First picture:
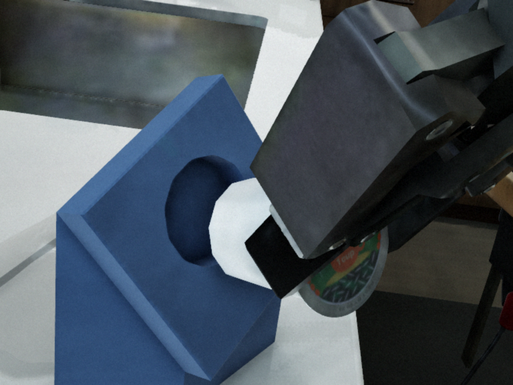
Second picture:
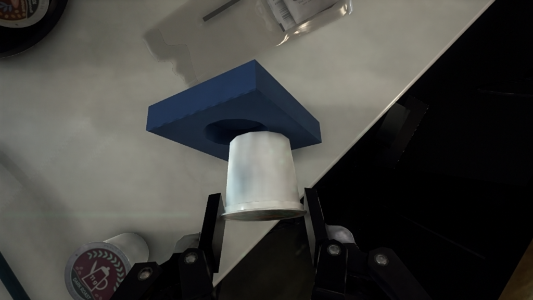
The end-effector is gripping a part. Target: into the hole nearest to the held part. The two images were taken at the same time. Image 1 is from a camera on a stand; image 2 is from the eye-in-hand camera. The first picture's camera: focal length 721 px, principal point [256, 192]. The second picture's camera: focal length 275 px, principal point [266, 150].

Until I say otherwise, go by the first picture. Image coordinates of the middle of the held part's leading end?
[246, 229]
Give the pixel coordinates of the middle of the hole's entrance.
[210, 211]
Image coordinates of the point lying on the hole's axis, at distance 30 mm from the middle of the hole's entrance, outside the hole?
[269, 216]
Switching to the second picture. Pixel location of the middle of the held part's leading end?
[259, 142]
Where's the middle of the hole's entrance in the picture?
[236, 133]
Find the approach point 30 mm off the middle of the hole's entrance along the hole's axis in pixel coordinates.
[236, 182]
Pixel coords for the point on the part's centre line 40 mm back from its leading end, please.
[262, 206]
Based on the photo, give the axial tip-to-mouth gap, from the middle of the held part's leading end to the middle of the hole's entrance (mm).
2.6 mm
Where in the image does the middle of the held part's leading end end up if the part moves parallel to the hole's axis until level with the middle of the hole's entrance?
[259, 138]
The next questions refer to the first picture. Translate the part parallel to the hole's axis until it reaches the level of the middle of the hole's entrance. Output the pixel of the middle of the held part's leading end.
[241, 228]
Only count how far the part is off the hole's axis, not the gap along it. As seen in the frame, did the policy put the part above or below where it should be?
Below
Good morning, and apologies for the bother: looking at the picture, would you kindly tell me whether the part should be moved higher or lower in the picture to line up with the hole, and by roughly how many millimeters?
Higher, by 5.2 mm
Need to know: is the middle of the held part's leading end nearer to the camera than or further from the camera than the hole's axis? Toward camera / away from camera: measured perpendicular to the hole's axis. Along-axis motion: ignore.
Further
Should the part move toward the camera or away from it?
toward
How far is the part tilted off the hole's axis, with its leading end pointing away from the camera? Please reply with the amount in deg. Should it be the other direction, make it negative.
0
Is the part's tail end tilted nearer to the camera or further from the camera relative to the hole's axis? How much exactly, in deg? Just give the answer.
0°
